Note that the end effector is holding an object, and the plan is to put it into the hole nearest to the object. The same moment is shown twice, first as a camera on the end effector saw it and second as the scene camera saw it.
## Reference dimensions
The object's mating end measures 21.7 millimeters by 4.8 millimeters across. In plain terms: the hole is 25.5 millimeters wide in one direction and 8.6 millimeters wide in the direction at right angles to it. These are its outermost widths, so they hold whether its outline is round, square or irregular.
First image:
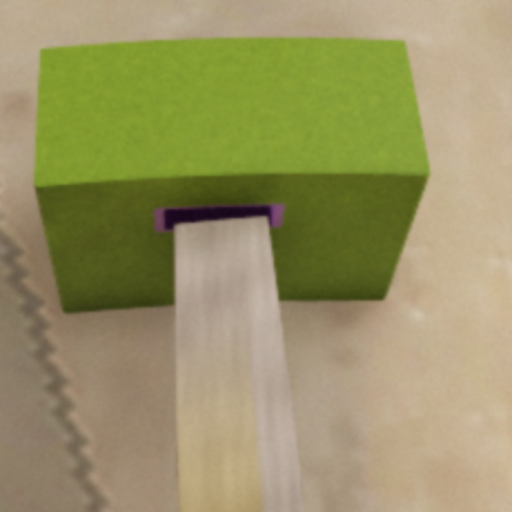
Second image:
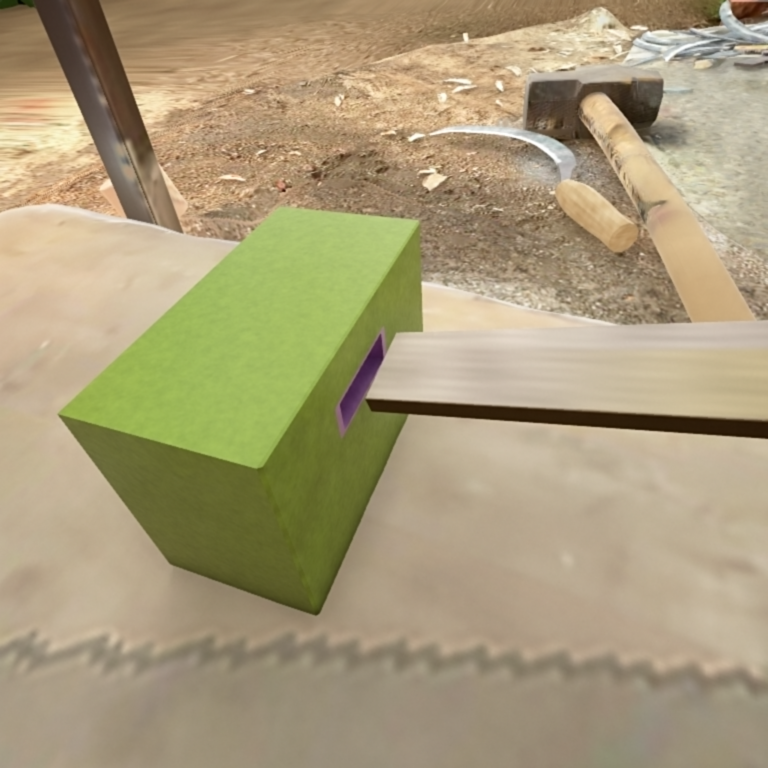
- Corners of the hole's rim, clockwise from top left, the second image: (381, 332), (383, 358), (344, 430), (339, 404)
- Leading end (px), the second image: (384, 370)
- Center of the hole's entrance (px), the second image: (363, 379)
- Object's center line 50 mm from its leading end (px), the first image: (232, 391)
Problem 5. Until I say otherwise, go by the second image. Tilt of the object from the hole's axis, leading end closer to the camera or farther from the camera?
Farther
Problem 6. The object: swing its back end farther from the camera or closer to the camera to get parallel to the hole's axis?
Farther
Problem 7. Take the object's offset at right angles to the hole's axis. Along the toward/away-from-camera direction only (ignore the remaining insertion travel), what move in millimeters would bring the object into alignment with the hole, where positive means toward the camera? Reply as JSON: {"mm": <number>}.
{"mm": -2.8}
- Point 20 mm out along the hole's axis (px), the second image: (445, 395)
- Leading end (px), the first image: (221, 226)
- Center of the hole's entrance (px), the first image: (219, 217)
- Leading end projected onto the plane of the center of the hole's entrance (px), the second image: (362, 366)
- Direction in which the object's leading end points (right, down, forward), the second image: [-0.88, -0.03, 0.47]
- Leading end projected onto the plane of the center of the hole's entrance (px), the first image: (220, 207)
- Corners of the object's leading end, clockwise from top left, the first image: (174, 223), (267, 215), (268, 230), (176, 238)
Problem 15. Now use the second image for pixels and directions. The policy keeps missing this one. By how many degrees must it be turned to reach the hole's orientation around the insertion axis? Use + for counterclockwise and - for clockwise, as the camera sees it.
-5°
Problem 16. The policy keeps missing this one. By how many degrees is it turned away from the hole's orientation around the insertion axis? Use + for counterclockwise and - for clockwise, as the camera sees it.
5°
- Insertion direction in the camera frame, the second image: [-0.94, -0.19, 0.30]
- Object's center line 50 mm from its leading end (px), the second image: (624, 374)
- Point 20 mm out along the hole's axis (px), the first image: (223, 288)
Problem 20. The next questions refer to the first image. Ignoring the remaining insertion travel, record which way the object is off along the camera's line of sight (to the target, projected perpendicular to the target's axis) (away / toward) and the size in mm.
Toward, 4.0 mm
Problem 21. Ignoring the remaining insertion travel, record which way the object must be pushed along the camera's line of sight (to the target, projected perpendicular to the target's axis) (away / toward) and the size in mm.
Away, 4.0 mm
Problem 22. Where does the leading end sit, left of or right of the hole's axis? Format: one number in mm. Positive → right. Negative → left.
0.4
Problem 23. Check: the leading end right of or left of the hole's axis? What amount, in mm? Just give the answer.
Right, 0.4 mm
